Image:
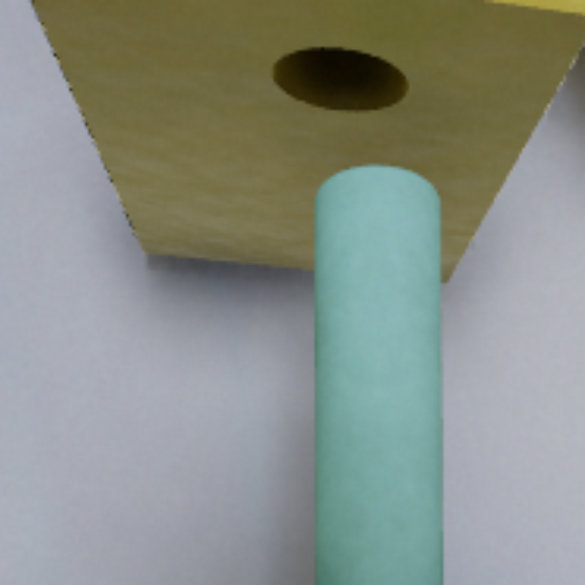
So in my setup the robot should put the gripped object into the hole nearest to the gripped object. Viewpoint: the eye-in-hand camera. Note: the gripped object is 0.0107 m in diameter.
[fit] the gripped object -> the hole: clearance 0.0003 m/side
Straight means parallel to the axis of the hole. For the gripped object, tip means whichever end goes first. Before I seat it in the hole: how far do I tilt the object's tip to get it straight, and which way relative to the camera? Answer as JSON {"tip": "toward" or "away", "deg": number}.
{"tip": "toward", "deg": 13}
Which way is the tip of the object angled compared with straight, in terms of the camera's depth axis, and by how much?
Away from the camera, 13°
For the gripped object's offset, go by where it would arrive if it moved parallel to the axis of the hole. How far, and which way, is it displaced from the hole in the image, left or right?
4 mm right
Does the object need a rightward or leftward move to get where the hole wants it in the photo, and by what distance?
Leftward, 4 mm
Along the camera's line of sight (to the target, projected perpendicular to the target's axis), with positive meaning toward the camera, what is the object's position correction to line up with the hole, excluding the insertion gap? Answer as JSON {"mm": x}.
{"mm": 2}
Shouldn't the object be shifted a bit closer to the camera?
Yes
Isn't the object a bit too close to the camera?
No
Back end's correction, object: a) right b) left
b
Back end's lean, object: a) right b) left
a
